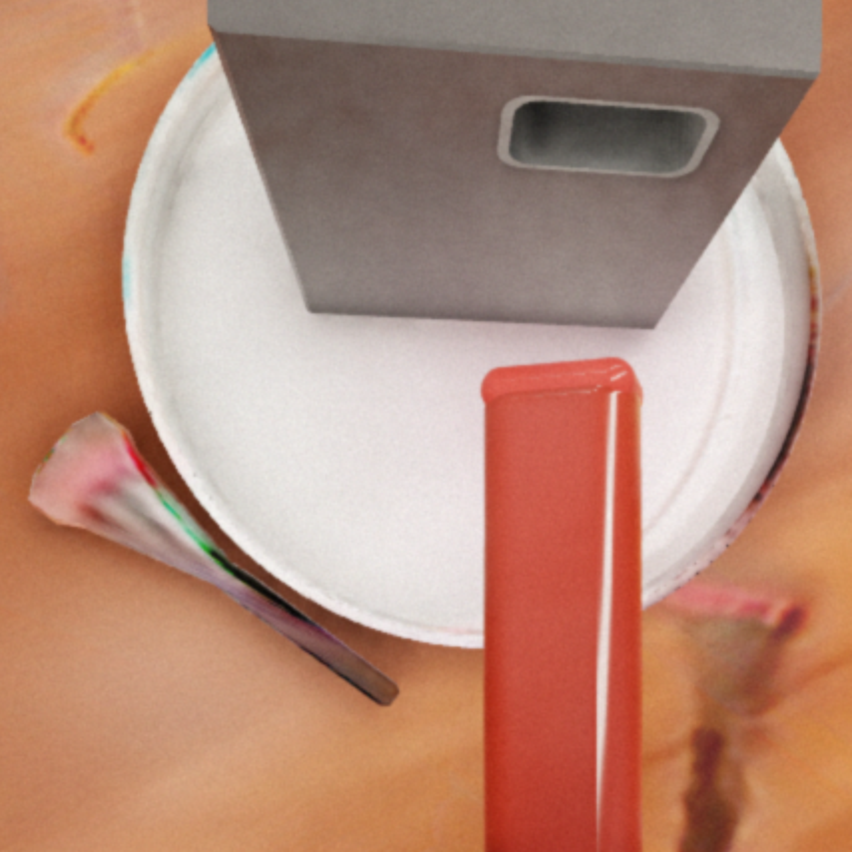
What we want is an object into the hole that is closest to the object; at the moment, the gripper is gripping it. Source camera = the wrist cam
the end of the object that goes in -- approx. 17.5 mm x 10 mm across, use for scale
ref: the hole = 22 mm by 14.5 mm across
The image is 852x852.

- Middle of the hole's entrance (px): (605, 139)
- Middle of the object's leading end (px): (562, 371)
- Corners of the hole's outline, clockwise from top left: (516, 98), (713, 113), (682, 174), (506, 163)
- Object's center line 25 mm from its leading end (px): (563, 593)
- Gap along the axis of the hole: 0.0284 m
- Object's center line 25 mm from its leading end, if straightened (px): (561, 594)
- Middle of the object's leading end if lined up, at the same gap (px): (603, 385)
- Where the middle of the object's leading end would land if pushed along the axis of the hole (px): (564, 113)
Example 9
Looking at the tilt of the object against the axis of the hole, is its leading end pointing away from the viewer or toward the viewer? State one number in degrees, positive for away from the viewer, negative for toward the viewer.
4.0
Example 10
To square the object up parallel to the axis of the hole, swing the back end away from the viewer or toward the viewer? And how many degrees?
4.0 deg away
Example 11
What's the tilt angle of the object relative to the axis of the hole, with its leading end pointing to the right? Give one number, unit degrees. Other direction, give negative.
-0.5
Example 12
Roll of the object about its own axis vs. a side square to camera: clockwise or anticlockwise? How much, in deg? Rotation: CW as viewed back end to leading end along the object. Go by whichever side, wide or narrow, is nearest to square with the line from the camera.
13.7 deg anticlockwise
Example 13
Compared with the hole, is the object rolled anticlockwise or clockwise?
Anticlockwise
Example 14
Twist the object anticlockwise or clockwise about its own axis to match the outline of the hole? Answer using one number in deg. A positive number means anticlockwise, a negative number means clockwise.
-20.8
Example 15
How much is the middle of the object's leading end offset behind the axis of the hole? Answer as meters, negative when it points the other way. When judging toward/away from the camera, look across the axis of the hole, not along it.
-0.0058
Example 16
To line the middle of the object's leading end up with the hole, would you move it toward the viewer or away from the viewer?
Away
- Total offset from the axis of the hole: 0.0075 m
